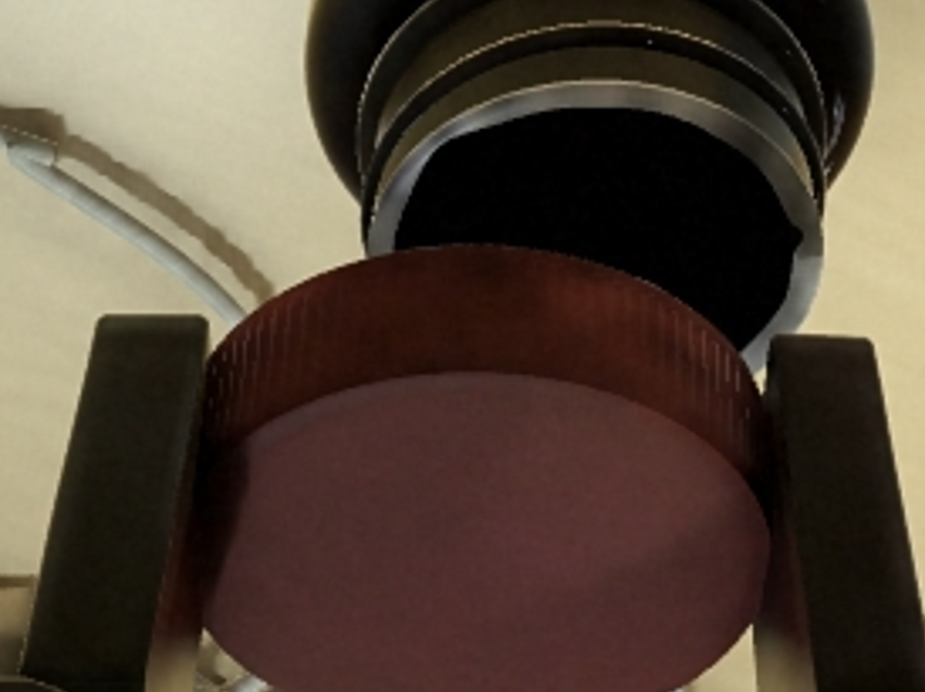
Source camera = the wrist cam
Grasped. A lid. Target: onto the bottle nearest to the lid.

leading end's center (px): (476, 446)
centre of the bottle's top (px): (594, 266)
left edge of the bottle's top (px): (363, 267)
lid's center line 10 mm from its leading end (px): (475, 561)
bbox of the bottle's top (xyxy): [368, 85, 822, 427]
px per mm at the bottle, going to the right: 13.1
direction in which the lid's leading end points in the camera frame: [0.00, -0.68, 0.73]
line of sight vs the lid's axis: 50°
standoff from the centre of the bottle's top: 19 mm
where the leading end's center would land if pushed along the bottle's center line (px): (480, 264)
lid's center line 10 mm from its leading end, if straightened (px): (474, 554)
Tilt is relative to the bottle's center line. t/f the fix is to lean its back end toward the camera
true
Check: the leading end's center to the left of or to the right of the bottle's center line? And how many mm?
left, 9 mm
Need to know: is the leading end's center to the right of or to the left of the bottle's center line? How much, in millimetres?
left, 9 mm
